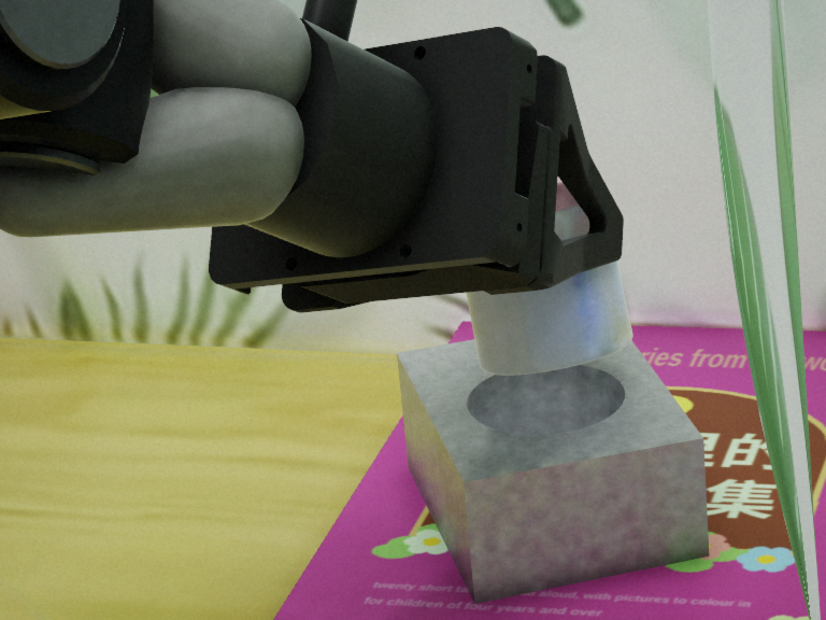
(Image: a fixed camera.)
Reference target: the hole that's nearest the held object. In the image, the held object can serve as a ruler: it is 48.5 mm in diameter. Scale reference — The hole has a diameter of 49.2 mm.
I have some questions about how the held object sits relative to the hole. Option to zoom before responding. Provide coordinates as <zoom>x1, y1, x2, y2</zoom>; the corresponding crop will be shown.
<zoom>380, 210, 730, 560</zoom>
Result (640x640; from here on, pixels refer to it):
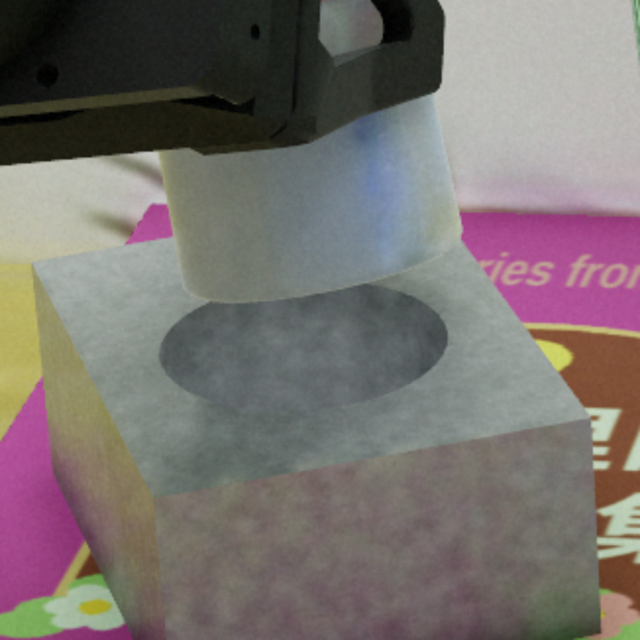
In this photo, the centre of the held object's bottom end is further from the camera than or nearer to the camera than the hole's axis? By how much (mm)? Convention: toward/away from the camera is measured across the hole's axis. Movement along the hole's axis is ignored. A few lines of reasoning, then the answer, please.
Leading end at (323, 265), hole at (303, 343)
Gap along the axis ≈ 11.7 mm
Pushed straight in, it lands at (328, 326)
Its miss has a component of 15.3 px further from the camera
Scale that way ≈ 2.61 px/mm
Offset = 15.3 / 2.61 = 5.9 mm
So: 5.9 mm further
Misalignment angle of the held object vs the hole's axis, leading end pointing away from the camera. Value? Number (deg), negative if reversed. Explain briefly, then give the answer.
If it were straight, the held object would be seen about 64° from end-on
It's seen about 79° from end-on
Its back end leans 79 - 64 = 15° further from the camera, so its leading end points nearer to the camera
So: -15
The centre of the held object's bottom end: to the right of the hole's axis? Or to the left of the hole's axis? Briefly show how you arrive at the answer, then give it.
Leading end at (323, 265), hole at (303, 343)
Gap along the axis ≈ 11.7 mm
Pushed straight in, it lands at (328, 326)
Its miss has a component of 26.1 px to the right
Scale that way ≈ 5.85 px/mm
Offset = 26.1 / 5.85 = 4.5 mm
So: right
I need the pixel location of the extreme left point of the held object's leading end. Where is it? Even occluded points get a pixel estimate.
(184, 292)
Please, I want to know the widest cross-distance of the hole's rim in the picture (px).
289
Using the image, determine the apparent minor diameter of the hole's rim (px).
129
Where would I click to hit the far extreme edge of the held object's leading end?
(325, 237)
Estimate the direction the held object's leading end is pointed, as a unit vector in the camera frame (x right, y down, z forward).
[0.20, 0.96, 0.17]
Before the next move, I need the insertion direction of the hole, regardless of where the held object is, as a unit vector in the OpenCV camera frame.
[0.09, 0.91, 0.41]
